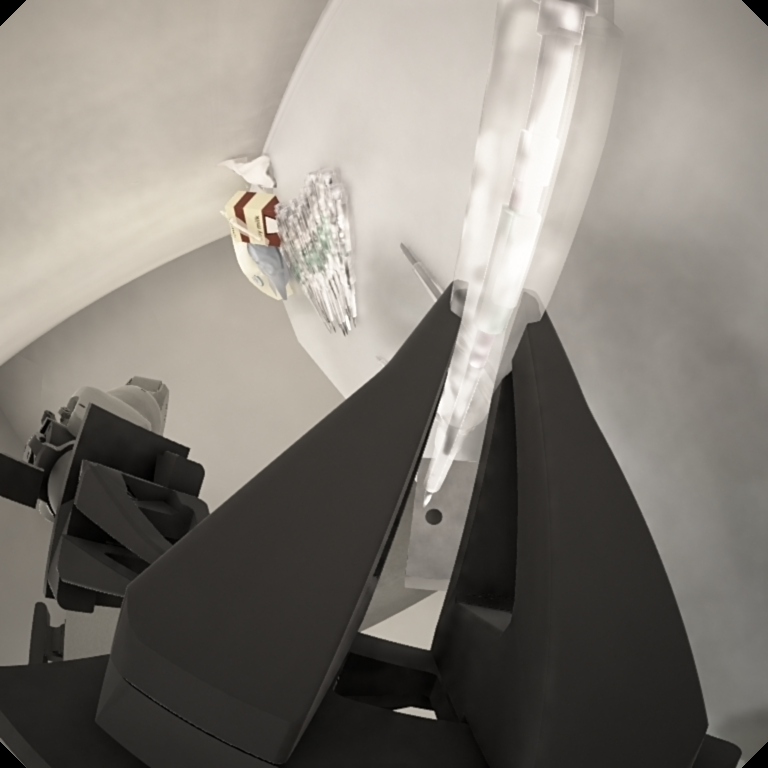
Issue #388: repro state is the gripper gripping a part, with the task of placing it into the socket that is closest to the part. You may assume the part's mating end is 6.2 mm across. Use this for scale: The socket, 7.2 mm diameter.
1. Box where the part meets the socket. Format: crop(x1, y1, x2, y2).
crop(370, 460, 470, 560)
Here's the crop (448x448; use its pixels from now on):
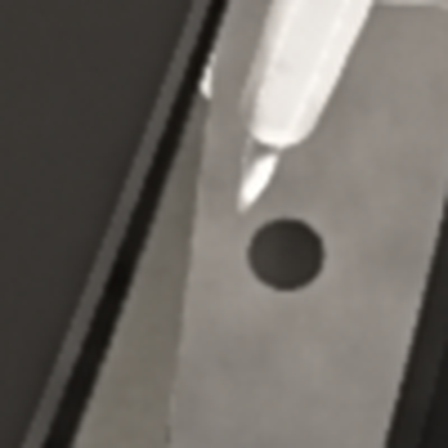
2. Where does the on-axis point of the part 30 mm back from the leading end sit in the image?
(308, 31)
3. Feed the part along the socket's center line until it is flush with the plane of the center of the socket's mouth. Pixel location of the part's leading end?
(239, 239)
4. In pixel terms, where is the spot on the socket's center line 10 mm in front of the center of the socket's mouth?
(294, 224)
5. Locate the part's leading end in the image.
(246, 190)
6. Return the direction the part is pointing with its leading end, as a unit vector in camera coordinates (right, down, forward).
[-0.05, 0.64, 0.76]
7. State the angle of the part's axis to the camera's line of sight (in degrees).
23 degrees
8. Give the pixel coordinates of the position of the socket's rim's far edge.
(293, 218)
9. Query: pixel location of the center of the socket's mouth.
(286, 254)
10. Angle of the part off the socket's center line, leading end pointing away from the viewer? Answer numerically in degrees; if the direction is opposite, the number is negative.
-5
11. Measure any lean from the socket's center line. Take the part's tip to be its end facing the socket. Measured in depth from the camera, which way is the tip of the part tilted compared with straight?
Toward the camera
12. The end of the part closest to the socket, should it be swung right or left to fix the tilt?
It should be swung right.
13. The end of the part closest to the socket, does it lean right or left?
It leans left.
